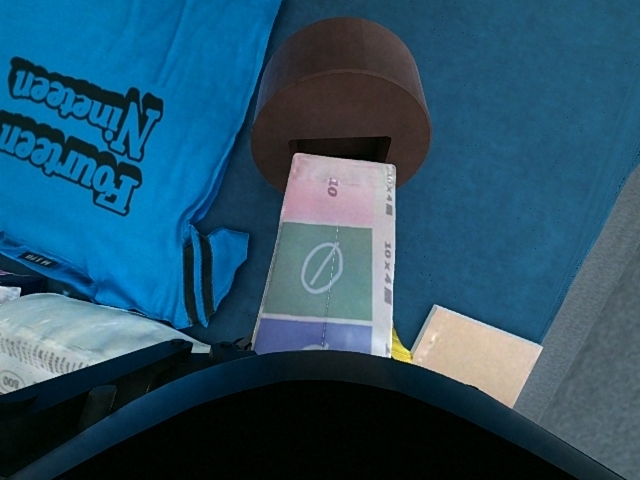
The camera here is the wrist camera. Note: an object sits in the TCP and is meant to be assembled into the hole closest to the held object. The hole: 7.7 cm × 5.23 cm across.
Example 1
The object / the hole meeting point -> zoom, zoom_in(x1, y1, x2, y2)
zoom_in(200, 90, 520, 410)
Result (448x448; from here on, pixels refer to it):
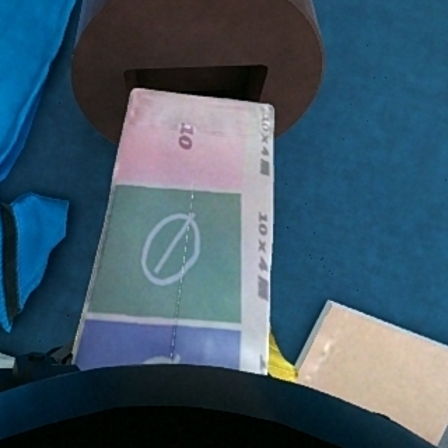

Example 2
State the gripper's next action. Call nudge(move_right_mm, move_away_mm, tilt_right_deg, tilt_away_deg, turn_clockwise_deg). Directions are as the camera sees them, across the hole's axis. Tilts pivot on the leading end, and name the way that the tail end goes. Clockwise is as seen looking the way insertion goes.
nudge(-2.0, -1.4, 7, 0, -6)

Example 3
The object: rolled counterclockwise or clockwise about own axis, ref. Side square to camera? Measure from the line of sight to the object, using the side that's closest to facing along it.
Clockwise
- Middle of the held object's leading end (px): (197, 122)
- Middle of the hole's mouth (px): (193, 102)
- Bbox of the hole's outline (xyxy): [120, 64, 270, 131]
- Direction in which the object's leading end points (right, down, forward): [0.13, -0.92, 0.36]
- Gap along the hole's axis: 13.4 mm
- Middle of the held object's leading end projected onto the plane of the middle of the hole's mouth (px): (197, 104)
